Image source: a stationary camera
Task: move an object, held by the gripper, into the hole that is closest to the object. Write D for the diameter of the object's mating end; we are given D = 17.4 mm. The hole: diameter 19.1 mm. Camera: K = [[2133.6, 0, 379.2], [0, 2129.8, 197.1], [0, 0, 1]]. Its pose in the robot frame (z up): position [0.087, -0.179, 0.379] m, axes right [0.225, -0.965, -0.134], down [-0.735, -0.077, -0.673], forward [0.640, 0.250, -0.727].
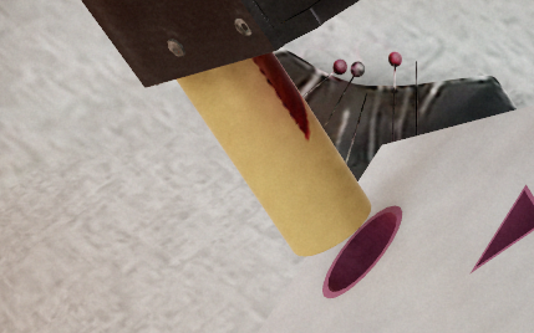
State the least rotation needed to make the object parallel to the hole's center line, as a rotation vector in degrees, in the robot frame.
[-14, -5, 6]
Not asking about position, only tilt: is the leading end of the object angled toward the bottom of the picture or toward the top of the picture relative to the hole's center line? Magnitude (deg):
16° down
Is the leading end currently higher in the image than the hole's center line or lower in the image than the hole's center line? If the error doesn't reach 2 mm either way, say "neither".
neither
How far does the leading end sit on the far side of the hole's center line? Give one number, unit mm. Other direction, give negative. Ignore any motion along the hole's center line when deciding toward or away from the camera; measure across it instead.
-3
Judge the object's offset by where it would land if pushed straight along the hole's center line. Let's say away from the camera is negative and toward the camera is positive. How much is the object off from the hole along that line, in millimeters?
+3 mm
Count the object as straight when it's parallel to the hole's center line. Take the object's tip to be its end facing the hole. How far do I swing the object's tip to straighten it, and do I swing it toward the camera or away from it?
5°, toward the camera
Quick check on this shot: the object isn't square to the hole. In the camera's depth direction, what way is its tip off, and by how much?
Away from the camera, 5°
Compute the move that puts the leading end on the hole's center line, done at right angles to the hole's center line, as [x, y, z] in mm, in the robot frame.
[2.1, 1.4, -1.6]
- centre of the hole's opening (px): [362, 251]
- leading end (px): [332, 228]
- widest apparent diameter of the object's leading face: 92 px
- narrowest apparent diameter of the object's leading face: 34 px
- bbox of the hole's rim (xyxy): [327, 212, 396, 291]
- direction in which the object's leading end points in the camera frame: [0.51, 0.78, 0.37]
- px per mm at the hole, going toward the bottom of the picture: 5.3
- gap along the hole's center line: 8 mm
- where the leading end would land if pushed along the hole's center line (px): [365, 255]
